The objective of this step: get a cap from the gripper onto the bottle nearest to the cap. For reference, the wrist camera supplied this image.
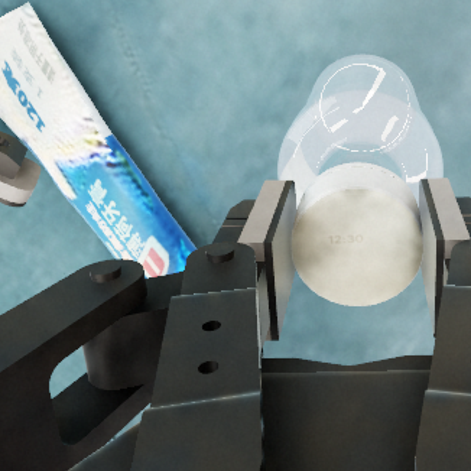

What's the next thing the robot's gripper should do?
Tilt the cap's tail end 5 degrees toward the camera, pivoting on its leading end. Then slide it straight on.
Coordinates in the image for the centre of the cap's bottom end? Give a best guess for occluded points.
[358, 219]
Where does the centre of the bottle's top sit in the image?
[359, 196]
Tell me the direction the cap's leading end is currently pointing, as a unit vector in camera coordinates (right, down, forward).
[-0.03, -0.35, 0.94]
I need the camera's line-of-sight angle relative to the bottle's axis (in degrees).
17 degrees
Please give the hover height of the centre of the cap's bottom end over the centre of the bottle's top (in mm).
21.5 mm
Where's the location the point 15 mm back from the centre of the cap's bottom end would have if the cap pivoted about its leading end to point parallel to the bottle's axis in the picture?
[357, 240]
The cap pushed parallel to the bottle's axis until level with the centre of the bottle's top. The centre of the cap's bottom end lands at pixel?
[360, 195]
